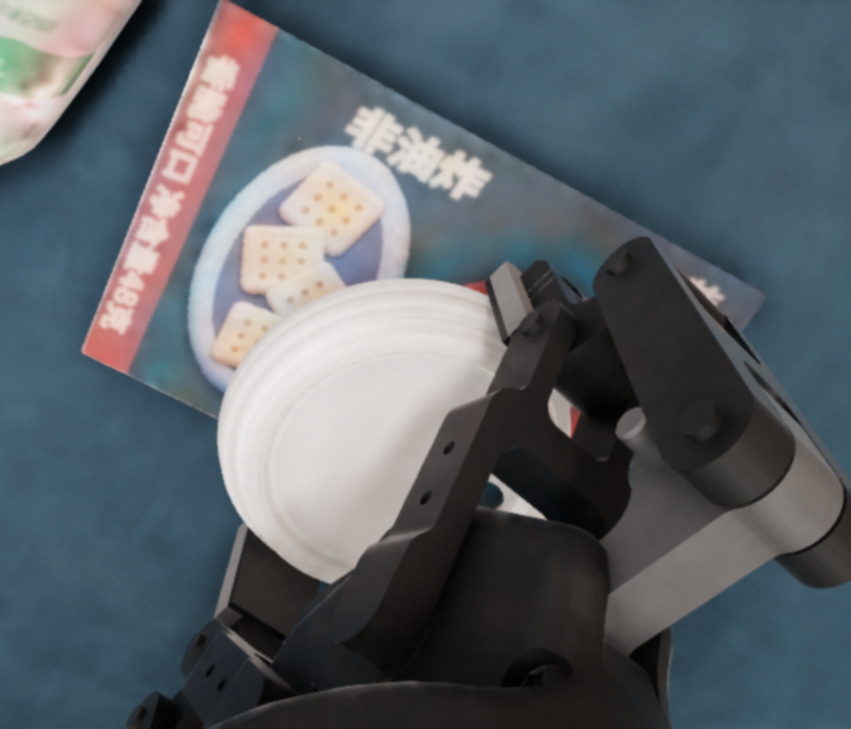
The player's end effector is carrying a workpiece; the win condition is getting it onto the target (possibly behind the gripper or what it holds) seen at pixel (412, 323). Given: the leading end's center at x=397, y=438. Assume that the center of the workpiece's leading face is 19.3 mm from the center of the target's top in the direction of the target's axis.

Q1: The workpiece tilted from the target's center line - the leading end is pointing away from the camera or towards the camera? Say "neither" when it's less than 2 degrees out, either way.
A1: towards
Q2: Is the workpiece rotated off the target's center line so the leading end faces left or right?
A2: left
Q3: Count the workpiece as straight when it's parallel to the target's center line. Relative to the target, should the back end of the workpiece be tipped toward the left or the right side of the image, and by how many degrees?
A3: Toward the left side, 13 degrees
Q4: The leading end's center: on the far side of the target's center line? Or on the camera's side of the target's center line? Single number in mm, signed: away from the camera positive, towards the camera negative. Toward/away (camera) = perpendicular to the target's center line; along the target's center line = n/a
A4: 23.6
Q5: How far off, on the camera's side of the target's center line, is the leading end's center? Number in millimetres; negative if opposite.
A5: -23.6
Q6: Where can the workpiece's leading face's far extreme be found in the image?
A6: x=359, y=567
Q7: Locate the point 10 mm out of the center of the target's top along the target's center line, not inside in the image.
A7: x=410, y=332
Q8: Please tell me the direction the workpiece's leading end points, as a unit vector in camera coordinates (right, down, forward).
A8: [-0.14, -0.50, 0.85]
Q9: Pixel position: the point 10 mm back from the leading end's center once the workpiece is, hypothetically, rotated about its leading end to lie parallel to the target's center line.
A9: x=394, y=454
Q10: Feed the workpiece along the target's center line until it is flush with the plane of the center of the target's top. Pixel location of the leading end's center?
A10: x=403, y=411
